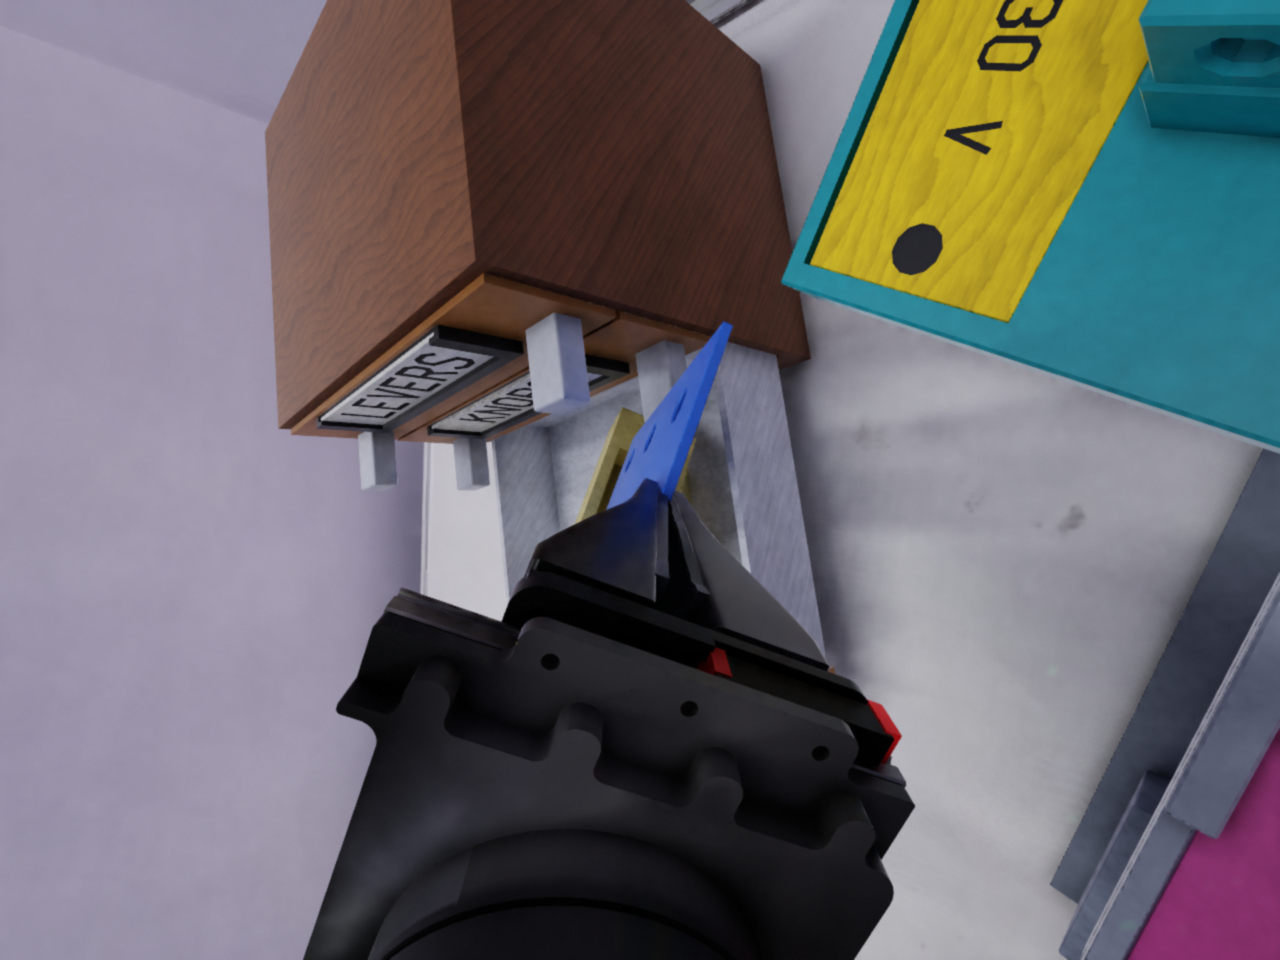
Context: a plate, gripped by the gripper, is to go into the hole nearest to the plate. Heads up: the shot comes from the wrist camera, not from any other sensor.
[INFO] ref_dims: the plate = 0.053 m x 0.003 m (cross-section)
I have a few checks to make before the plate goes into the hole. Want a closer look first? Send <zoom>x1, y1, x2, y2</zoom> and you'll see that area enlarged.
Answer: <zoom>470, 110, 920, 560</zoom>
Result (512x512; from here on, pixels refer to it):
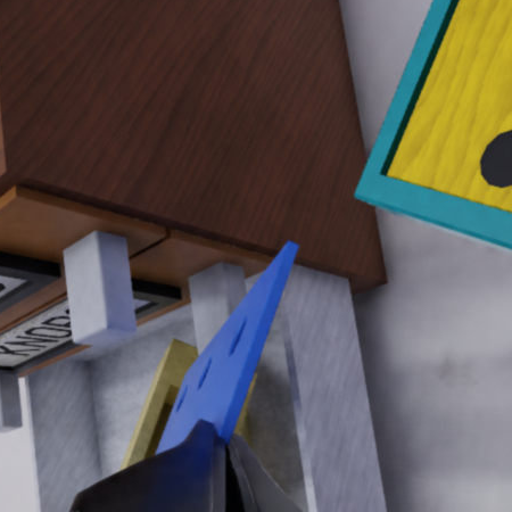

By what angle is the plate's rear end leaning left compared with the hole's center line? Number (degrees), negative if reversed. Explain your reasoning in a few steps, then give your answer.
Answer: Leading end at (168, 429)
50 mm back along its center line: (189, 408)
If it were straight, that would be at (202, 382)
The difference has a component of 12.6 px left
At about 2.66 px/mm, that's 12.6 / 2.66 = 4.7 mm
Its rear end leans asin(4.7 / 50) = 5° that way, so its leading end points right
So: 5

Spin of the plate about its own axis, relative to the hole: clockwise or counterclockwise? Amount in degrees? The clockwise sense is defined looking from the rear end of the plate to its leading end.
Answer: 0 degrees

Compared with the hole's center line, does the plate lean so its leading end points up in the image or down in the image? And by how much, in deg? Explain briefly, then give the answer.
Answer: Leading end at (168, 429)
50 mm back along its center line: (189, 408)
If it were straight, that would be at (202, 382)
The difference has a component of 26.1 px down in the image
At about 2.53 px/mm, that's 26.1 / 2.53 = 10.3 mm
Its rear end leans asin(10.3 / 50) = 12° that way, so its leading end points up in the image
So: Up, 12 degrees

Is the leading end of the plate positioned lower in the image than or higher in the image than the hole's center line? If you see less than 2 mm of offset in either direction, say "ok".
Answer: Higher

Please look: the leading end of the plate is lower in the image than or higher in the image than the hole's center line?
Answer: Higher

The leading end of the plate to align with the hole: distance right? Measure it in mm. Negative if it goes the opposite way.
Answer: -1.6

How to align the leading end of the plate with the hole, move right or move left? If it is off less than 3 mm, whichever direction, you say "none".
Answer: none

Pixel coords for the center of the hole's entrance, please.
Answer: (159, 444)

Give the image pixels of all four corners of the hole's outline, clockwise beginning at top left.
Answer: (170, 384), (188, 391), (147, 509), (128, 501)

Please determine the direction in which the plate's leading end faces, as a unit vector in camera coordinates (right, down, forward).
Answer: [-0.19, 0.16, 0.97]

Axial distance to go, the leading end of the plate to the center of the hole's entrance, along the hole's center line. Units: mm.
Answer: 8.3 mm

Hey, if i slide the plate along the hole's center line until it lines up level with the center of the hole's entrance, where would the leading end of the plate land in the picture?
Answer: (163, 436)
